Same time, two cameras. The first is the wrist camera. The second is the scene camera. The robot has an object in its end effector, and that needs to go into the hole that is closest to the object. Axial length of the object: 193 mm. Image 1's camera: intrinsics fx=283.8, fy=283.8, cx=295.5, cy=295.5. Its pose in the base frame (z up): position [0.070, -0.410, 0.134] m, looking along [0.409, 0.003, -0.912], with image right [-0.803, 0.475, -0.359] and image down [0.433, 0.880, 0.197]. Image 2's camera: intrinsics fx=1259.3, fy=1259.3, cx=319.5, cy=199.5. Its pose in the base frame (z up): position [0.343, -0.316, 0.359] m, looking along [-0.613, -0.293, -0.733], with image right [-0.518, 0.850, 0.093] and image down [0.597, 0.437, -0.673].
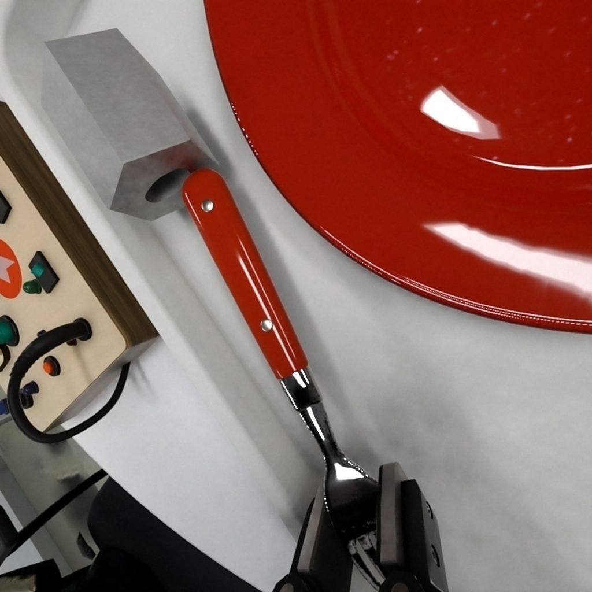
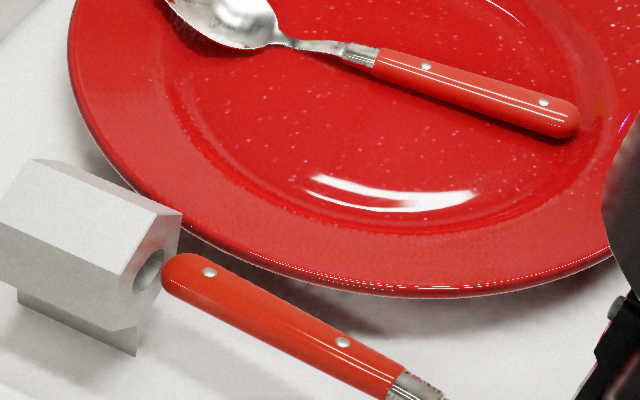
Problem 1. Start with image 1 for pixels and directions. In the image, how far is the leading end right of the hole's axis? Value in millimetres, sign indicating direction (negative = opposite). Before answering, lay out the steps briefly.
Leading end at (195, 172), hole at (168, 186)
Gap along the axis ≈ 0.4 mm
Pushed straight in, it lands at (195, 171)
Its miss has a component of 30.5 px right
Scale that way ≈ 2.55 px/mm
Offset = 30.5 / 2.55 = 12.0 mm
Answer: 12.0
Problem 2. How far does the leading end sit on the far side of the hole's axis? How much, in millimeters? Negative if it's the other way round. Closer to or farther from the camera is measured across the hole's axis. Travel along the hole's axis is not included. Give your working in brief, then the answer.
Image 1: leading end at (195, 172), hole at (168, 186)
Image 2: leading end at (165, 264), hole at (148, 271)
Let g be the gap along the axis, d the offset away from image 1's camera, and s the offset to the right in image 1
s ≈ 12.0 mm
In image 1 it looks 0.3 mm out along the axis: 0.85 g + 0.52 d - 0.03 s = 0.3
In image 2 it looks -4.4 mm across the axis (down is positive): 0.91 d - 0.42 s = -4.4
Solving: g = 0.3 mm, d = 0.7 mm
Answer: 0.7
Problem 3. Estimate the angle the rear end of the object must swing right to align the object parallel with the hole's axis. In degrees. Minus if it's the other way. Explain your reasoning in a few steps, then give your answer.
Leading end at (195, 172)
50 mm back along its center line: (249, 284)
If it were straight, that would be at (264, 276)
The difference has a component of 16.4 px left
At about 2.56 px/mm, that's 16.4 / 2.56 = 6.4 mm
Its rear end leans asin(6.4 / 50) = 7° that way, so its leading end points right
Answer: 7
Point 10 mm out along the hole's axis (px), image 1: (181, 207)
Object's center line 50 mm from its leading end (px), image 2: (292, 330)
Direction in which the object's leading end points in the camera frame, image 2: [-0.85, -0.40, 0.35]
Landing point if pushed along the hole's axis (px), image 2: (164, 264)
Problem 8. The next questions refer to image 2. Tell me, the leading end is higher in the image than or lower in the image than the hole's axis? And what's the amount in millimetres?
Higher, 4.3 mm
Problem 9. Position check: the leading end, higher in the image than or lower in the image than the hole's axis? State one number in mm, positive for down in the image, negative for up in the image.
-4.3
